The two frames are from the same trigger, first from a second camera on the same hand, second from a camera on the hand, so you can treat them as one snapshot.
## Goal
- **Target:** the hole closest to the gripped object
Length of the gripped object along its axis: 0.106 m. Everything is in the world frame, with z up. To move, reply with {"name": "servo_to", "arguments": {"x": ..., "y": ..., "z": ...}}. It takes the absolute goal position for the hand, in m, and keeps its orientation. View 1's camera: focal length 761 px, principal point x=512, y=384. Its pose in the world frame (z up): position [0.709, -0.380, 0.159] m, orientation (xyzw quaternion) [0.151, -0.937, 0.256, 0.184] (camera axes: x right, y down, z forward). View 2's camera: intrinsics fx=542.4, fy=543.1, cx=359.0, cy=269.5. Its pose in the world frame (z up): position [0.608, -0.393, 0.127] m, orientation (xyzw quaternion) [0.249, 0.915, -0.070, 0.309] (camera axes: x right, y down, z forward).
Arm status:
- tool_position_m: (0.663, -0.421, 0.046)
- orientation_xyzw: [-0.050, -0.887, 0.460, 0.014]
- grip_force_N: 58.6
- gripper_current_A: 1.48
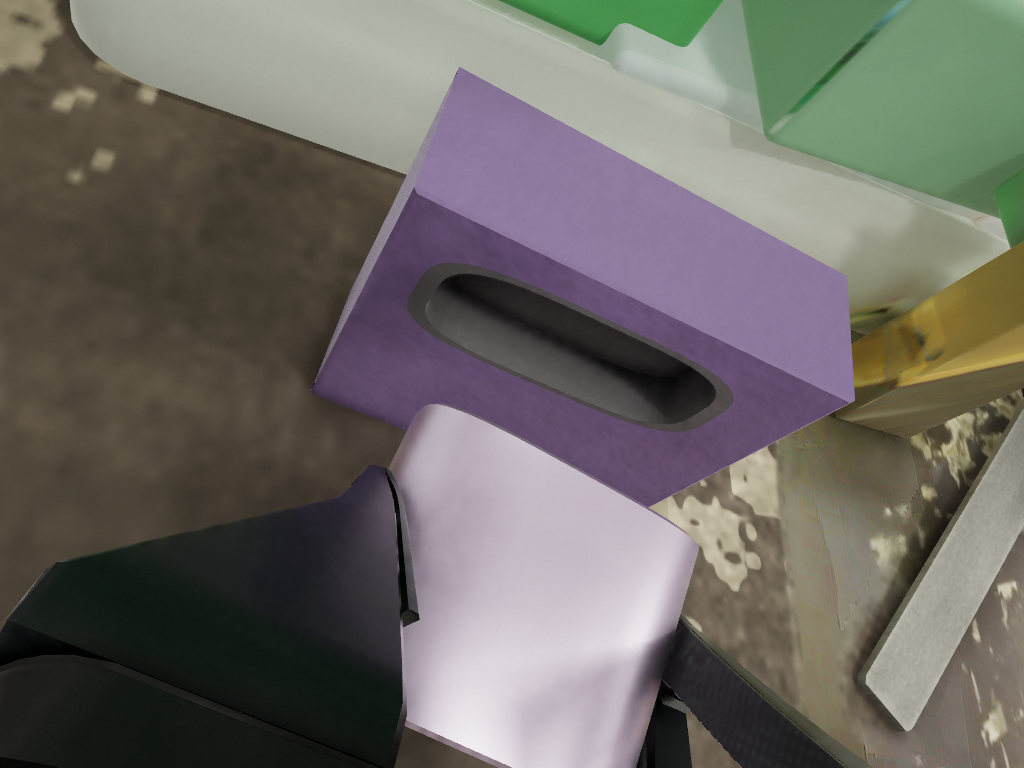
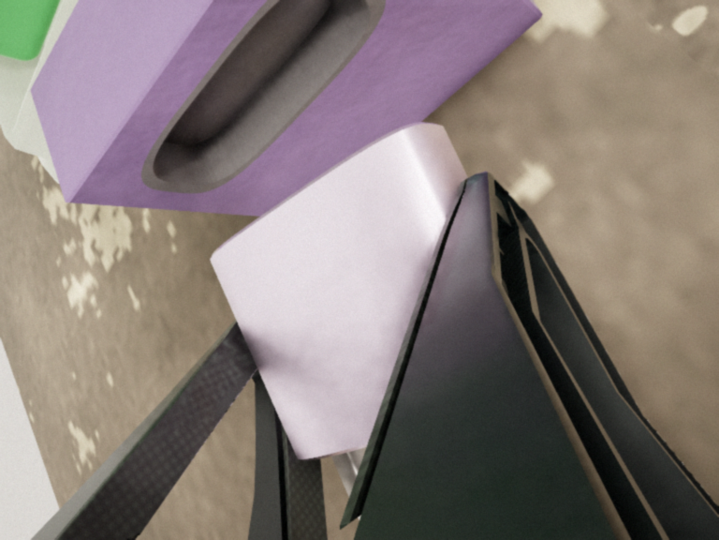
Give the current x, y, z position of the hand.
(0.663, -0.421, 0.046)
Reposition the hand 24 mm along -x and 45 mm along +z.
{"name": "servo_to", "arguments": {"x": 0.639, "y": -0.421, "z": 0.091}}
